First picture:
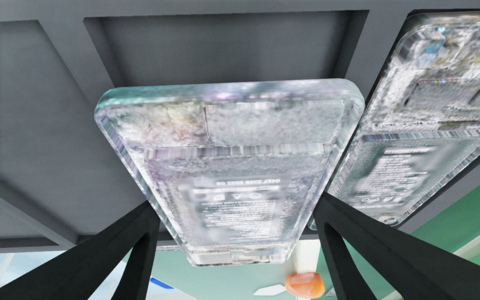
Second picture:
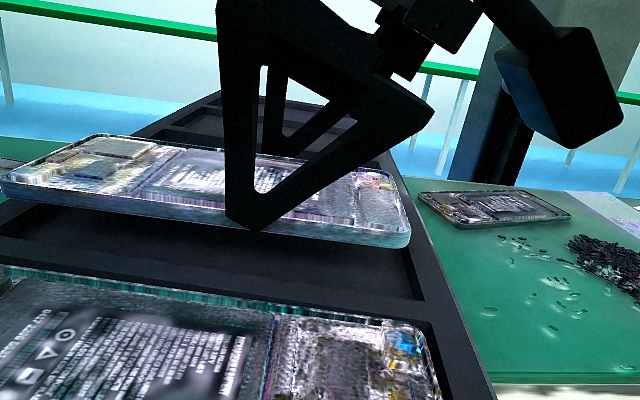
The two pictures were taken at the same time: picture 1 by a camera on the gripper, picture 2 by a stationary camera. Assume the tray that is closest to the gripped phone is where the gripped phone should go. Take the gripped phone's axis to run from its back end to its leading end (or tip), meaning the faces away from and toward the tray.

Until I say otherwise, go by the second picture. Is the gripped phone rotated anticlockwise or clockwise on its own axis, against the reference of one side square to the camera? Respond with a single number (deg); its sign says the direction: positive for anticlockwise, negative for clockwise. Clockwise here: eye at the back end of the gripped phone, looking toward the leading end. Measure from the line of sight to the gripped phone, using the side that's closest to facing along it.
-14

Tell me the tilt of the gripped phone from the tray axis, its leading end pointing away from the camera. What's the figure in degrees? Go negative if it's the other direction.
0

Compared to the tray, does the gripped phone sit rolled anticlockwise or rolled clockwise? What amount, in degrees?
0 deg

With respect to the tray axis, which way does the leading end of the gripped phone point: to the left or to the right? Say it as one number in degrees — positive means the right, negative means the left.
+1
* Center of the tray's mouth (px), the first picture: [234, 179]
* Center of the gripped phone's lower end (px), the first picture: [237, 211]
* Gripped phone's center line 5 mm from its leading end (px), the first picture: [237, 220]
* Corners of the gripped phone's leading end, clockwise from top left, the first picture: [90, 86], [365, 74], [286, 252], [193, 257]
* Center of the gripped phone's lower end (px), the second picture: [227, 189]
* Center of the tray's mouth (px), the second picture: [232, 222]
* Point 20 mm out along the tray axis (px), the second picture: [235, 186]
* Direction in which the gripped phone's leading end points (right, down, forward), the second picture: [-0.13, 0.90, 0.41]
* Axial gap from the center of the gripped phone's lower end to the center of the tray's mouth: 1.8 cm
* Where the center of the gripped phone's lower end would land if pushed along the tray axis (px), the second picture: [225, 222]
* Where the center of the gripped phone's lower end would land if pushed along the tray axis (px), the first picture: [235, 182]

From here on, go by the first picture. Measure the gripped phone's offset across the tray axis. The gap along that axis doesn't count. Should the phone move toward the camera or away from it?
toward

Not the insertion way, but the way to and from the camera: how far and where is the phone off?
4 mm too far from the camera
